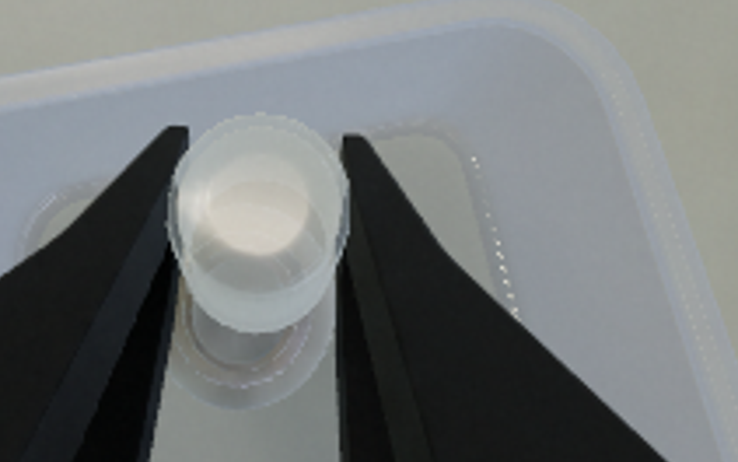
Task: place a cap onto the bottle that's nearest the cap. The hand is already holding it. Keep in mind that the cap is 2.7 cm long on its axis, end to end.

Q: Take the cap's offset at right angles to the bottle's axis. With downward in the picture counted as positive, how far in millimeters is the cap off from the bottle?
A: -7.9 mm
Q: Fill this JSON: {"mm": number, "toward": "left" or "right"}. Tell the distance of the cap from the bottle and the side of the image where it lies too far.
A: {"mm": 2.4, "toward": "right"}
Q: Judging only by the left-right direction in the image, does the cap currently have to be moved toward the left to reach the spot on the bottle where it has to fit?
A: Yes
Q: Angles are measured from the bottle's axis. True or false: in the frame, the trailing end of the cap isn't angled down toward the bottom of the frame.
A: True
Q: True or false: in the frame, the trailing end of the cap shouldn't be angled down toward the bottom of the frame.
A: False
